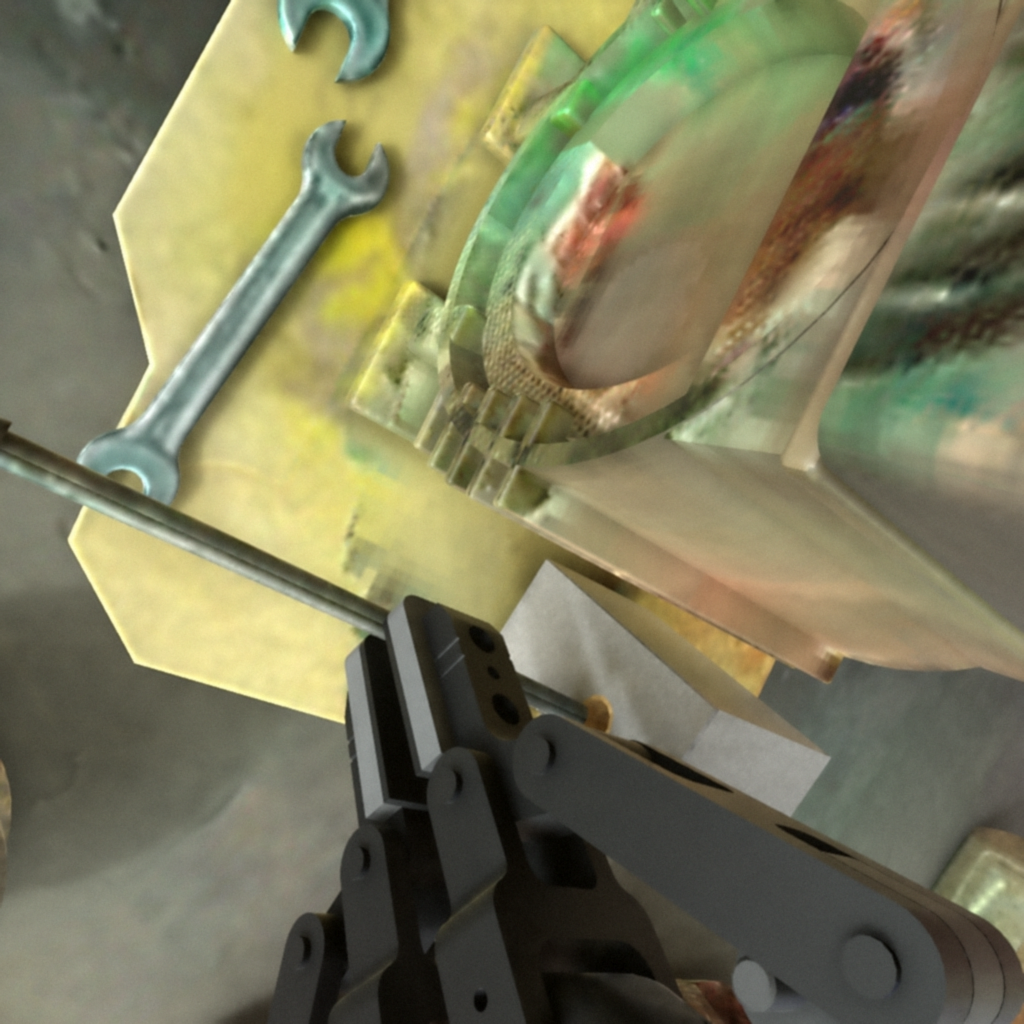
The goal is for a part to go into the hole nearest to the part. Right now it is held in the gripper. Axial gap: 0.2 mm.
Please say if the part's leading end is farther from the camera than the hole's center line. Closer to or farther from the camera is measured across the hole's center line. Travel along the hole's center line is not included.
Yes
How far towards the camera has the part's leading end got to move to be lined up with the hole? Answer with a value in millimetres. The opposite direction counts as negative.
4.8
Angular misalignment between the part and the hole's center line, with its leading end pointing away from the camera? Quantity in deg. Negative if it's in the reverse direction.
0
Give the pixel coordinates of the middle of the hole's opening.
[593, 720]
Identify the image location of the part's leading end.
[579, 715]
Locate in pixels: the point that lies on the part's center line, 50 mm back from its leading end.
[418, 640]
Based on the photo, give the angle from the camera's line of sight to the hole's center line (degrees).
45°
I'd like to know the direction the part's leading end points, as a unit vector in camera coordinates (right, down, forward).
[0.72, 0.45, 0.53]
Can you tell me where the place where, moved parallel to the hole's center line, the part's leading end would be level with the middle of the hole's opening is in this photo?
[580, 715]
